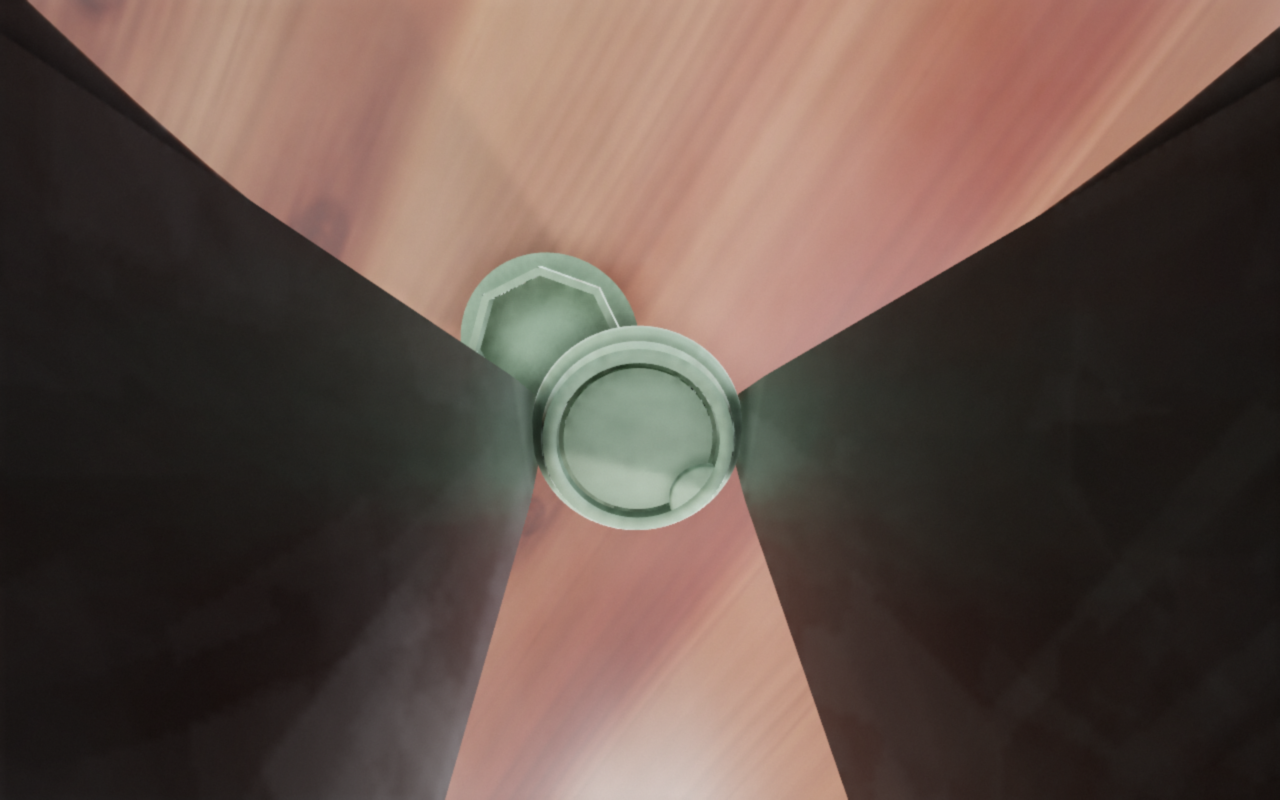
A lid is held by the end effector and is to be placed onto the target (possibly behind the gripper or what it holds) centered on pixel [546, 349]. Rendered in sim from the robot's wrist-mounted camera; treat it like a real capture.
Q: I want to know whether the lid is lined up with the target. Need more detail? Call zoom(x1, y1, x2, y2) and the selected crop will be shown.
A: zoom(380, 60, 950, 630)
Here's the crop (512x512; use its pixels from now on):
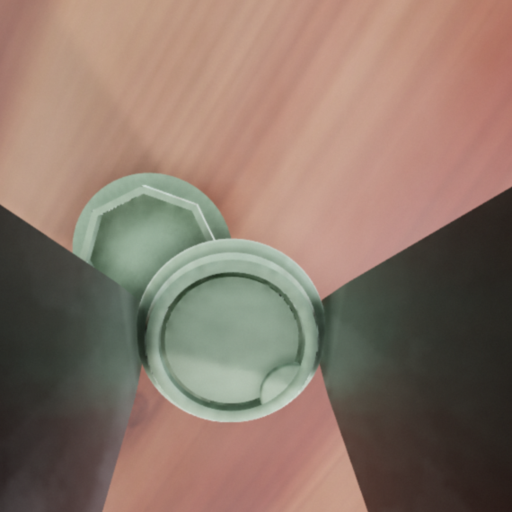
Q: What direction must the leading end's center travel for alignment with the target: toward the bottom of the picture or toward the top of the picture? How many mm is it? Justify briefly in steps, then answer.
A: Leading end at (231, 332), target at (149, 259)
Gap along the axis ≈ 13.9 mm
Pushed straight on, it lands at (230, 311)
Its miss has a component of 51.4 px toward the bottom of the picture
Scale that way ≈ 4.48 px/mm
Offset = 51.4 / 4.48 = 11.5 mm
Final answer: 11.5 mm up
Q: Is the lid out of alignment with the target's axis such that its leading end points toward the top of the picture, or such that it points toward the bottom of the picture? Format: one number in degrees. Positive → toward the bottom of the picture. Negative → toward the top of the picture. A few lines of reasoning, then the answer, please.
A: Leading end at (231, 332)
10 mm back along its center line: (232, 350)
If it were straight, that would be at (231, 351)
The difference has a component of 1.3 px toward the top of the picture
At about 5.43 px/mm, that's 1.3 / 5.43 = 0.2 mm
Its tail end leans asin(0.2 / 10) = 1° that way, so its leading end points toward the bottom of the picture
Final answer: 1
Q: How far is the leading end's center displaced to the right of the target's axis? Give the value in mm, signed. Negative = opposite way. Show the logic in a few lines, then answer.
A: Leading end at (231, 332), target at (149, 259)
Gap along the axis ≈ 13.9 mm
Pushed straight on, it lands at (230, 311)
Its miss has a component of 79.8 px right
Scale that way ≈ 4.61 px/mm
Offset = 79.8 / 4.61 = 17.3 mm
Final answer: 17.3
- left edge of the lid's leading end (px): (136, 333)
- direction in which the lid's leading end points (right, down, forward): [-0.03, -0.26, 0.97]
